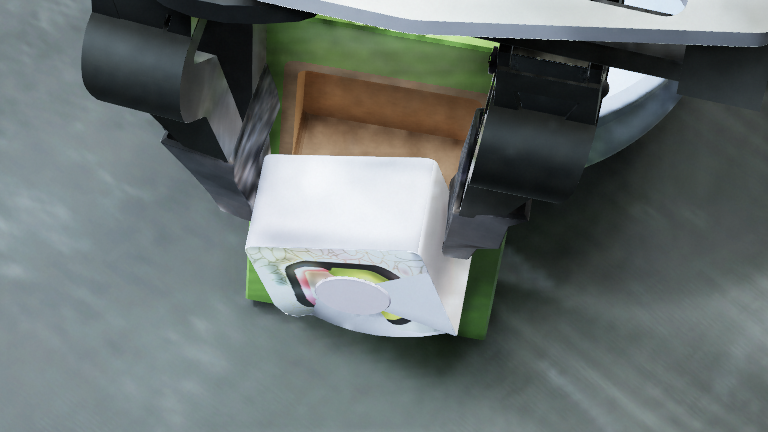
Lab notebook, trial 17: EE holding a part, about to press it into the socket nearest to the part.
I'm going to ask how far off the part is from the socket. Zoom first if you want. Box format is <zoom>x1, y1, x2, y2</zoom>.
<zoom>140, 0, 510, 370</zoom>
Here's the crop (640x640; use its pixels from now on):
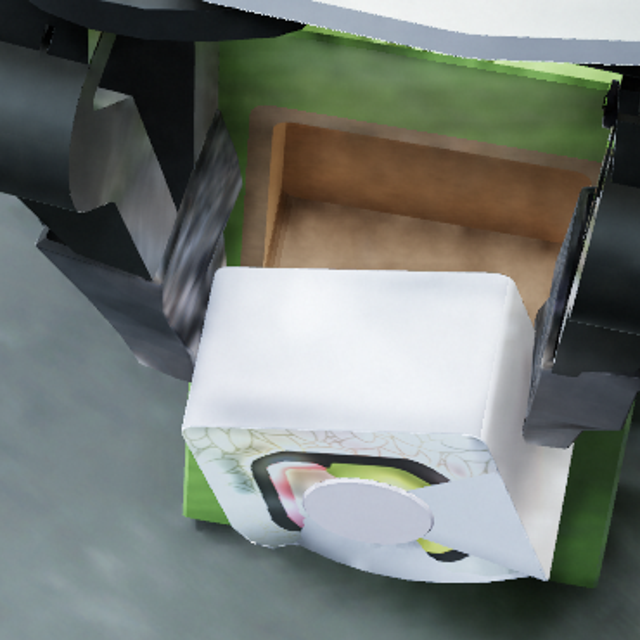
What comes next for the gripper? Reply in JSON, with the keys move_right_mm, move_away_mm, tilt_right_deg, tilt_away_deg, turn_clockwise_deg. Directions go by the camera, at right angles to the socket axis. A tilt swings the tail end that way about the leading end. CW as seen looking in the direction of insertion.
{"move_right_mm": 0.2, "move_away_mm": -0.2, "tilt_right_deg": 0, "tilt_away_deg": 0, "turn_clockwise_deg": 17}
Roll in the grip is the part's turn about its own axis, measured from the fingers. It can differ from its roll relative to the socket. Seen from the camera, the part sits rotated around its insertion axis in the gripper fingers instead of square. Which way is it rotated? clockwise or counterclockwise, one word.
counterclockwise
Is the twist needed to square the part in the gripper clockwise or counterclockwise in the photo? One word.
clockwise
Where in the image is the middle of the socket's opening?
[423, 231]
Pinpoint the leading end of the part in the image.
[398, 349]
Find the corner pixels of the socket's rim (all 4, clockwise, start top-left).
[273, 119], [593, 174], [564, 338], [262, 285]
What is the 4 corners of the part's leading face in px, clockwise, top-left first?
[211, 263], [511, 269], [580, 433], [293, 424]
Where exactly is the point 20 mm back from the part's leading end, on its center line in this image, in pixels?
[371, 494]
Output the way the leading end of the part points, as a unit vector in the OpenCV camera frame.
[0.16, -0.87, 0.47]
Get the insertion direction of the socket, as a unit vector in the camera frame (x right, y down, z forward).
[0.16, -0.86, 0.48]
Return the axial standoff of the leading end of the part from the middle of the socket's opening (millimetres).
16.7 mm
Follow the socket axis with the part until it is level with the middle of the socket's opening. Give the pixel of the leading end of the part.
[421, 232]
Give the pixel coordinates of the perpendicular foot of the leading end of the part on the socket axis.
[400, 349]
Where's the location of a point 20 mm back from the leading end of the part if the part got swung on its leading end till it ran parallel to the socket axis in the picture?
[371, 494]
